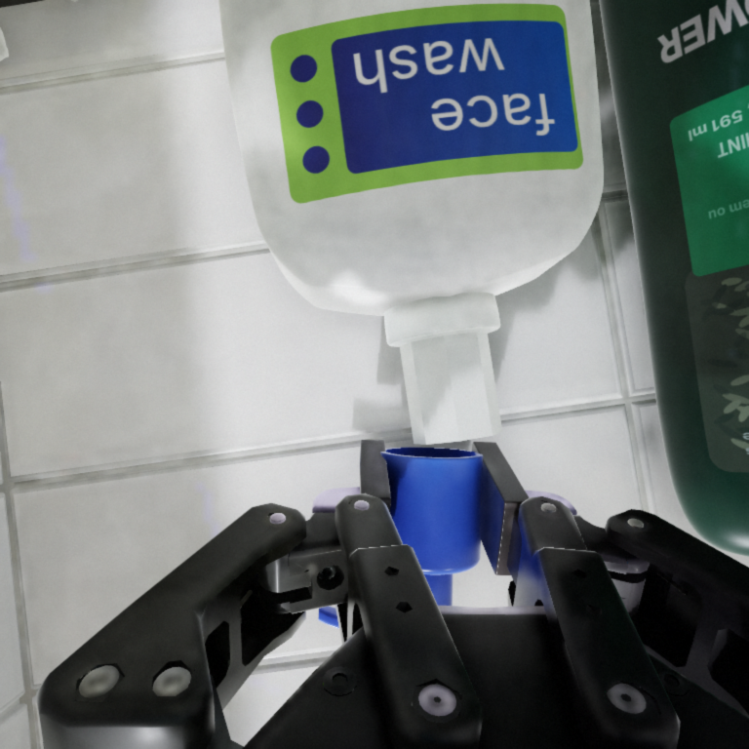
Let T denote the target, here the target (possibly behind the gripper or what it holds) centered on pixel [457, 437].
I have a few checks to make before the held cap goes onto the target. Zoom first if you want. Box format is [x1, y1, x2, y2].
[320, 420, 560, 660]
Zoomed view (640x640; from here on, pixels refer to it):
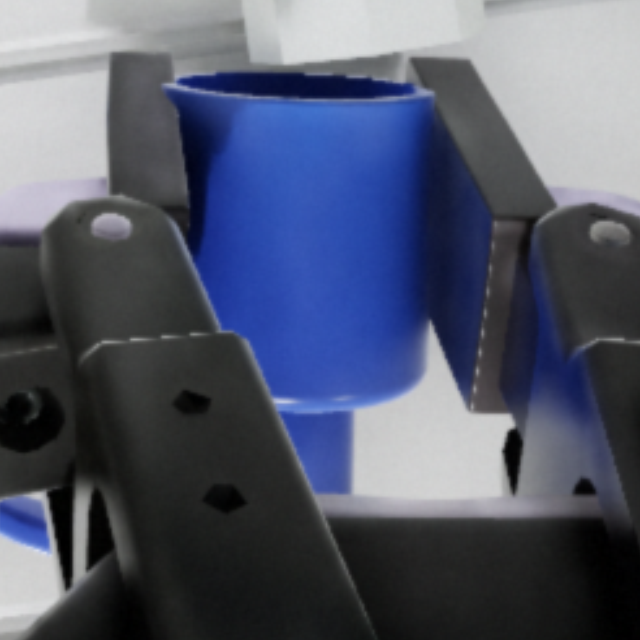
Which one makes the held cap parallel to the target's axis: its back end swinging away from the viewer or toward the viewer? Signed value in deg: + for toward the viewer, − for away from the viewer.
0
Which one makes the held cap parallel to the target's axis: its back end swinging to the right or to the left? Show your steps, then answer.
Leading end at [296, 84]
30 mm back along its center line: [290, 362]
If it were straight, that would be at [336, 361]
The difference has a component of 45.9 px to the left
At about 9.25 px/mm, that's 45.9 / 9.25 = 5.0 mm
Its back end leans asin(5.0 / 30) = 10° that way, so its leading end points to the right
Final answer: Right
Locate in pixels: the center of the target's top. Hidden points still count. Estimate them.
[368, 46]
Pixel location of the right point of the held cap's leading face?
[438, 89]
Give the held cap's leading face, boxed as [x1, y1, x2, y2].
[159, 70, 435, 101]
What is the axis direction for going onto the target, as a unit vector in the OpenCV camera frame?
[-0.14, -0.99, 0.05]
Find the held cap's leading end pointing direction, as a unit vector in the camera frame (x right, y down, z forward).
[0.02, -1.00, 0.03]
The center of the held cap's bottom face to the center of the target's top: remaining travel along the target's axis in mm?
3.3 mm
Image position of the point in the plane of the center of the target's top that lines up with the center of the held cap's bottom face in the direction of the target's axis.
[291, 54]
